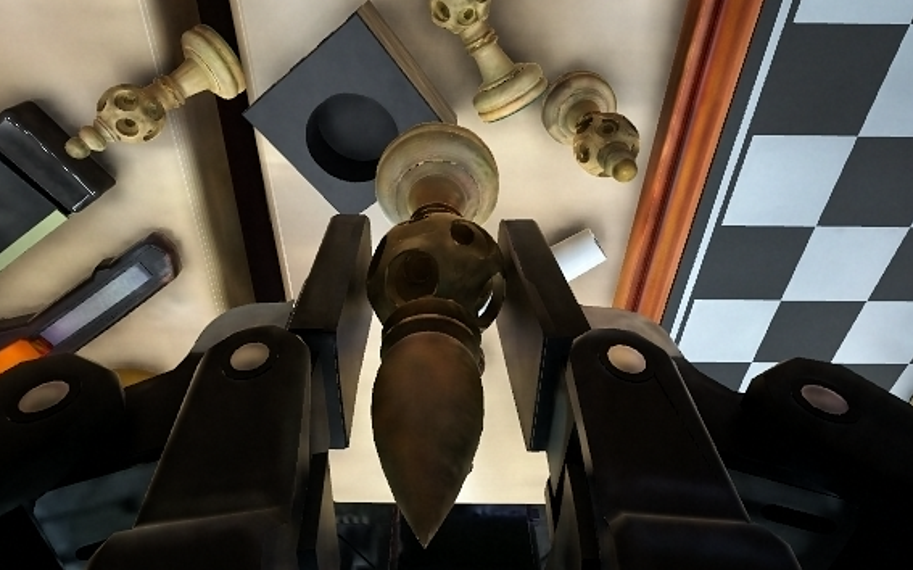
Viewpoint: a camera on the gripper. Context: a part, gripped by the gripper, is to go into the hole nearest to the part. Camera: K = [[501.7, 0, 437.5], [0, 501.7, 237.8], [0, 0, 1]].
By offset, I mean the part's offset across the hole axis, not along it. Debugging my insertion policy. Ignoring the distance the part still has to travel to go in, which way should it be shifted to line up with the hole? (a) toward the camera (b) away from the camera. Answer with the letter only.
b
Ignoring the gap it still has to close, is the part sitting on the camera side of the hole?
Yes
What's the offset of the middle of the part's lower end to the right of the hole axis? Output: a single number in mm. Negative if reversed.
27
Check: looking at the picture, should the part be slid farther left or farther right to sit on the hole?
Farther left
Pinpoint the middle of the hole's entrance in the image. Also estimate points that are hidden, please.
(352, 139)
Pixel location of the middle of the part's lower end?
(436, 178)
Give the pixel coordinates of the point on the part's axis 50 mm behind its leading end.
(436, 302)
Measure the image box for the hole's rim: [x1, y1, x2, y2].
[306, 93, 399, 182]
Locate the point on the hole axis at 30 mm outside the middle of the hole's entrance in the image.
(338, 175)
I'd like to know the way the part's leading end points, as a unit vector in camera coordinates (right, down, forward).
[0.00, -0.53, 0.85]
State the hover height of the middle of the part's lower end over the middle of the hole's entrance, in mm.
53 mm
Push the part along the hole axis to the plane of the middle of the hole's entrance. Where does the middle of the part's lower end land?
(437, 113)
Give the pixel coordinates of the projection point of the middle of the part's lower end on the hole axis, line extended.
(323, 211)
